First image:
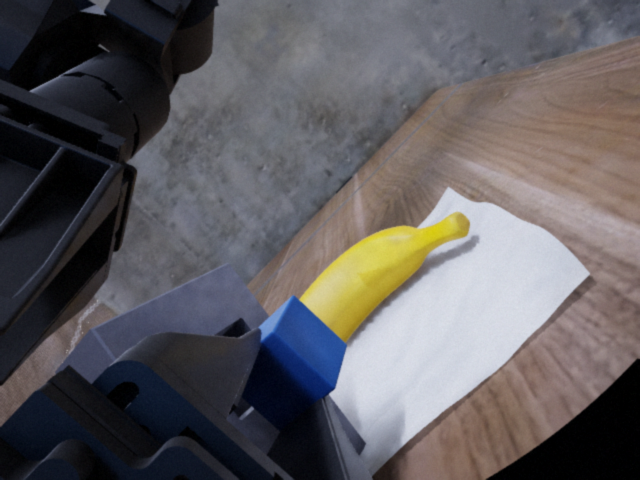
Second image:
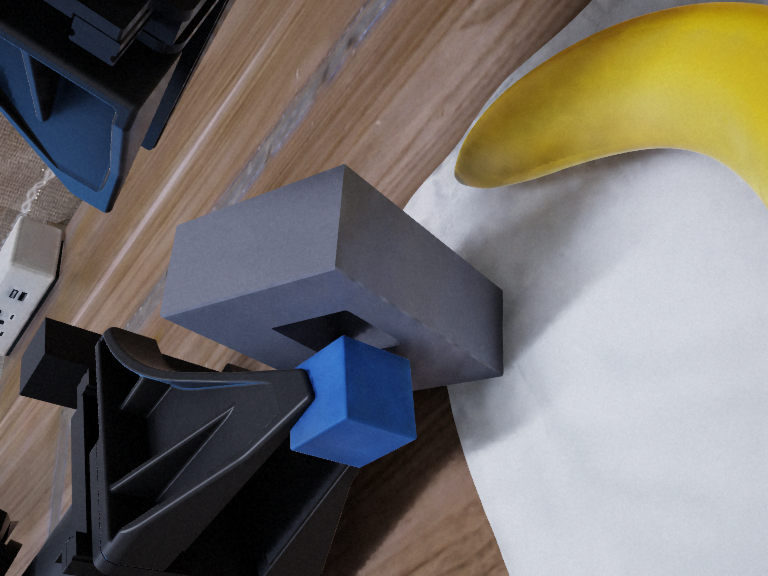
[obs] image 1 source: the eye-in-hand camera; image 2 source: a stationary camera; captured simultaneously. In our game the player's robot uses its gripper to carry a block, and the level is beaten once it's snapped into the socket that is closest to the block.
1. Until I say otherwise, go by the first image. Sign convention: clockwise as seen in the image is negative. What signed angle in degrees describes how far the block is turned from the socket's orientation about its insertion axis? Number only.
14

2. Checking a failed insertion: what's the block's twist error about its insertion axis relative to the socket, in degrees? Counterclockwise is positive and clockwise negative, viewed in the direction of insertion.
14°

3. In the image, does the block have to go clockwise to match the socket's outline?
Yes.

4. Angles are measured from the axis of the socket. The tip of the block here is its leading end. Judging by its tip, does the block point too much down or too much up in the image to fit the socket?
down

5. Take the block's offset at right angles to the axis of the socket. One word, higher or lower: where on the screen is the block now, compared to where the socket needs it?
lower

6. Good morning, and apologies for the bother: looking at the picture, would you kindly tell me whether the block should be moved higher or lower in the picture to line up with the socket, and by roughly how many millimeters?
Higher, by 9.0 mm

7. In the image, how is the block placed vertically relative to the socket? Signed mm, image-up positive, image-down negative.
-9.0 mm

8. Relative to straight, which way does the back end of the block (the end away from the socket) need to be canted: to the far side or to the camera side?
Camera side

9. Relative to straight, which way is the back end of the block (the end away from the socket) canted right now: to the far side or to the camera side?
Far side
